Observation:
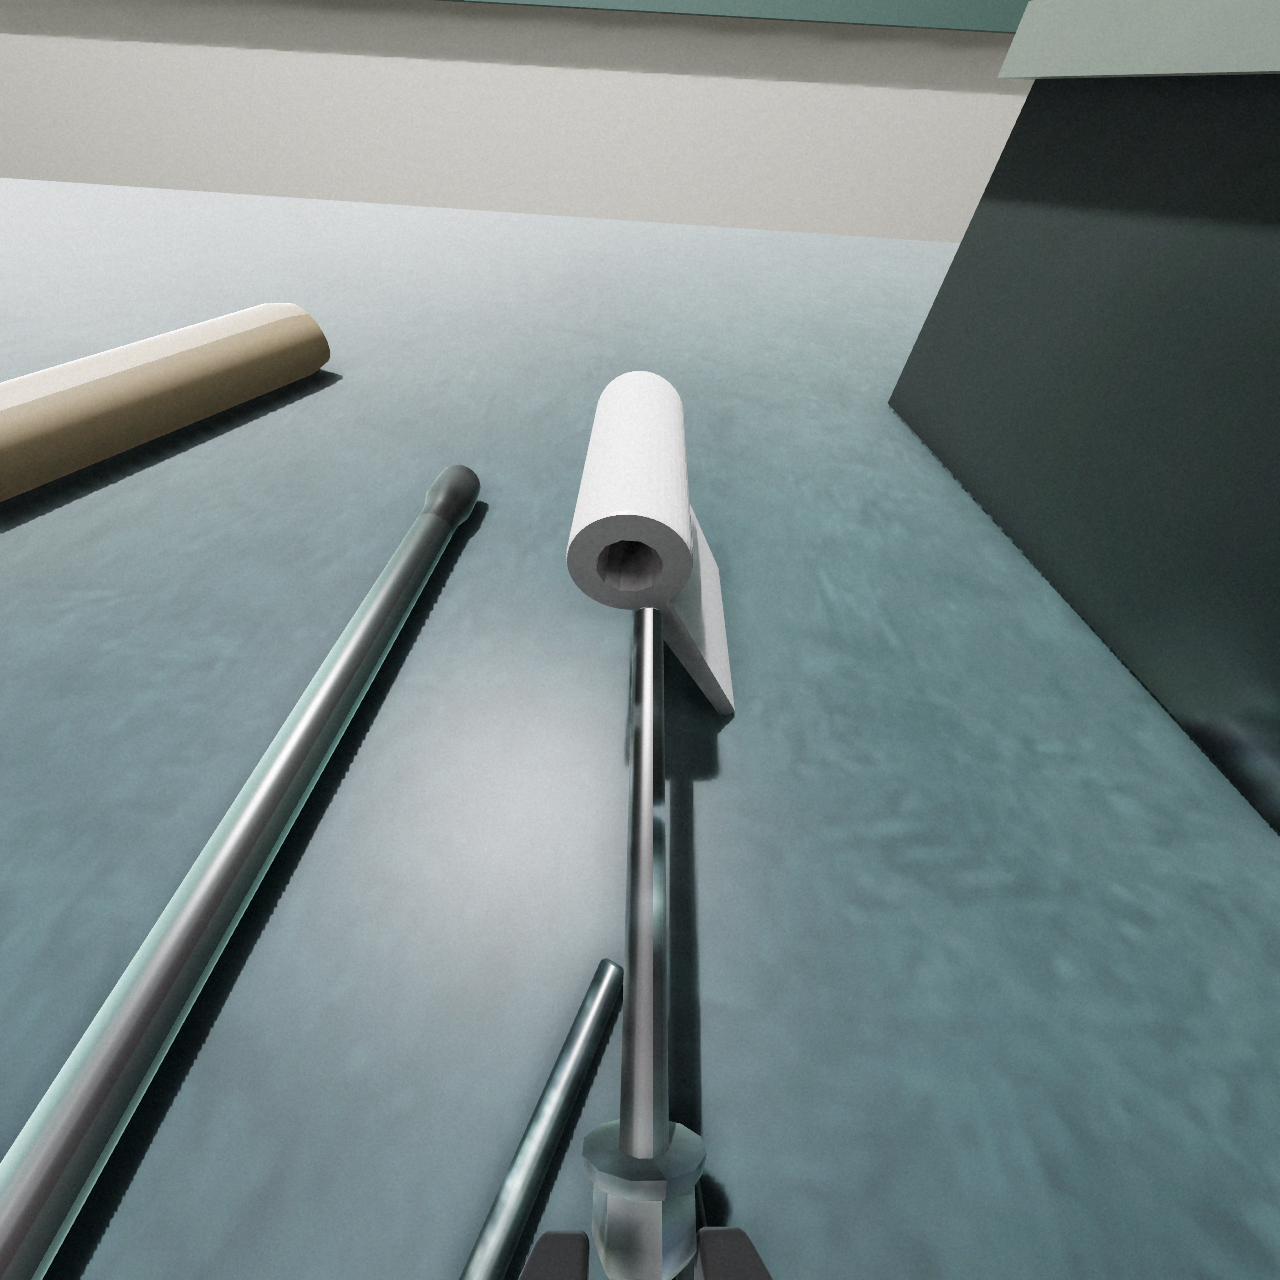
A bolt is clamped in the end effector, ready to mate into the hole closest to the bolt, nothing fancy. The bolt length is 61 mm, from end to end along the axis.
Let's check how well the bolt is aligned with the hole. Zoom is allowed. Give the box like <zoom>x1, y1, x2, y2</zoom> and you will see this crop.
<zoom>460, 520, 800, 860</zoom>
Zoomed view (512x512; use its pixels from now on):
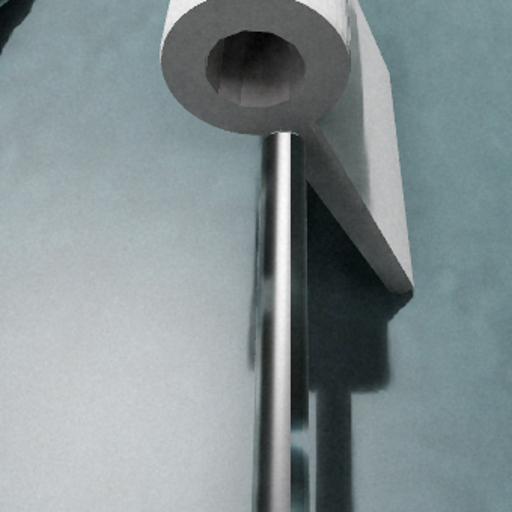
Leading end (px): (283, 140)
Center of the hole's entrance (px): (255, 71)
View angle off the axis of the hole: 42°
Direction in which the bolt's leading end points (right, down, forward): [0.02, -0.87, 0.48]
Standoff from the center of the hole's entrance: 0.004 m
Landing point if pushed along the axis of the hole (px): (284, 109)
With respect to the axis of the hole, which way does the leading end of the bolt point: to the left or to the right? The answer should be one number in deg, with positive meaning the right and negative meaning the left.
-1
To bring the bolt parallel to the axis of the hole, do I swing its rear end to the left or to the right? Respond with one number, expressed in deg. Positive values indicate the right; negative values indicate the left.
-1
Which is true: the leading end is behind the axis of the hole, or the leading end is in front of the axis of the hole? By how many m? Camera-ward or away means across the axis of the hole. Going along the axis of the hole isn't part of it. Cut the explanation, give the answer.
Behind, 0.005 m
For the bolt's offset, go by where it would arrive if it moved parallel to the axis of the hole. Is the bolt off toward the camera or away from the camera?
away from the camera
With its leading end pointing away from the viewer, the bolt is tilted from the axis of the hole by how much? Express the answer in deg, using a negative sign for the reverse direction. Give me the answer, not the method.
-10
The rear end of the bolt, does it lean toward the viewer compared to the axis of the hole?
No
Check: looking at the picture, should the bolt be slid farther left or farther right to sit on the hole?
Farther left
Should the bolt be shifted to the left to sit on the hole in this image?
Yes
